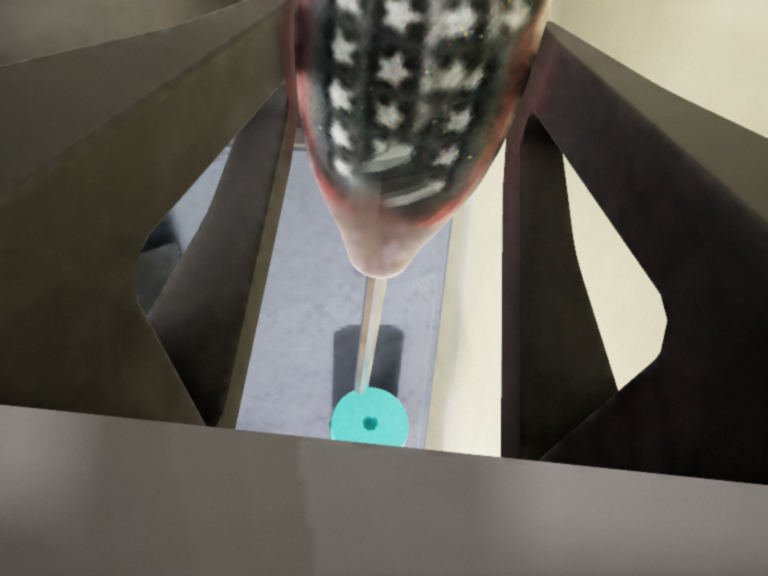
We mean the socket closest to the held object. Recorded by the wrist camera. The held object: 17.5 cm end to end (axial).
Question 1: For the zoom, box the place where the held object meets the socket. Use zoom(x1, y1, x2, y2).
zoom(310, 330, 420, 440)
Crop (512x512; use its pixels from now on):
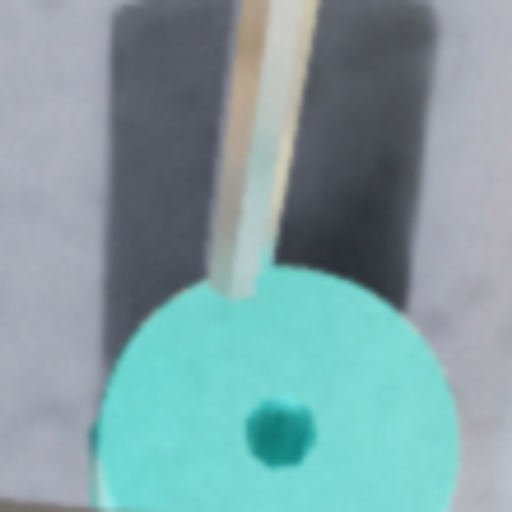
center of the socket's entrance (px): [280, 432]
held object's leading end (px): [236, 274]
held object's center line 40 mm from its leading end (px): [269, 52]
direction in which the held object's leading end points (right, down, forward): [-0.09, 0.51, 0.85]
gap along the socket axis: 26.8 mm
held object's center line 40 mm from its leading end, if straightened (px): [267, 16]
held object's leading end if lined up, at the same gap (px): [302, 303]
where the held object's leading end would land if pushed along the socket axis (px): [220, 405]
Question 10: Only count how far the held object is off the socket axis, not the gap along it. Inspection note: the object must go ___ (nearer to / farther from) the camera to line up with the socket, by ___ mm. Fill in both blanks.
Nearer to, 1.6 mm
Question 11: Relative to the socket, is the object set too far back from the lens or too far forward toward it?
Too far back from the lens, 1.6 mm.
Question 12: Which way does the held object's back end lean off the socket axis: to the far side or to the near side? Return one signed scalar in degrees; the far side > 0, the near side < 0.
-4
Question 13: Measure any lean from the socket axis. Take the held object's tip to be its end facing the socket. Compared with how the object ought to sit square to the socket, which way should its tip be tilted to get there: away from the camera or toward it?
Toward it
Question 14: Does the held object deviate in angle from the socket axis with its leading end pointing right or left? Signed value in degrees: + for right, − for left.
-1
